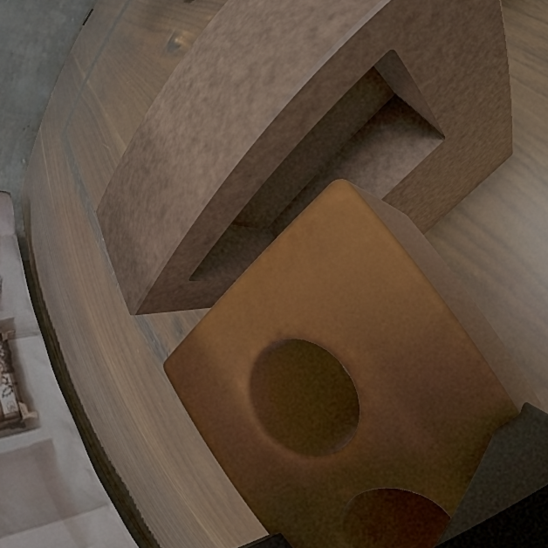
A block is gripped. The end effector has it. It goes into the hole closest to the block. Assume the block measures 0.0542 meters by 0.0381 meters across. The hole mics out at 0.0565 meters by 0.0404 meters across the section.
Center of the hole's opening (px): (331, 196)
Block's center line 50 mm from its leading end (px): (419, 475)
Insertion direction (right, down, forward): [-0.54, -0.79, 0.29]
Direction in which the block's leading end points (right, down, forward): [-0.56, -0.80, 0.23]
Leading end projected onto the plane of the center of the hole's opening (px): (266, 253)
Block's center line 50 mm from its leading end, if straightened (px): (419, 481)
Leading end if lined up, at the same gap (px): (354, 225)

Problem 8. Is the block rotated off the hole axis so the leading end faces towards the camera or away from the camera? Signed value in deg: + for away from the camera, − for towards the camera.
-4

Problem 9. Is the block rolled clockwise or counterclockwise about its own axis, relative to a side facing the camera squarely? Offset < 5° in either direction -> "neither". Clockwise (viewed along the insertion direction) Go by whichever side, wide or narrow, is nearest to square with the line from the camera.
Counterclockwise

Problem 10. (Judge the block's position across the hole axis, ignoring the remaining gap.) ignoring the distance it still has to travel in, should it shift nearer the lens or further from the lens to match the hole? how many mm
nearer the lens, 4.0 mm

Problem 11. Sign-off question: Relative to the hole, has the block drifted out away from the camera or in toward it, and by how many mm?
Out away from the camera, 4.0 mm

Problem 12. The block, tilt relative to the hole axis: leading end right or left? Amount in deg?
0°

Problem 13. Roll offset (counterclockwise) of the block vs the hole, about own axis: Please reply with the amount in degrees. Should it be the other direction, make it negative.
-1
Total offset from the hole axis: 19.2 mm
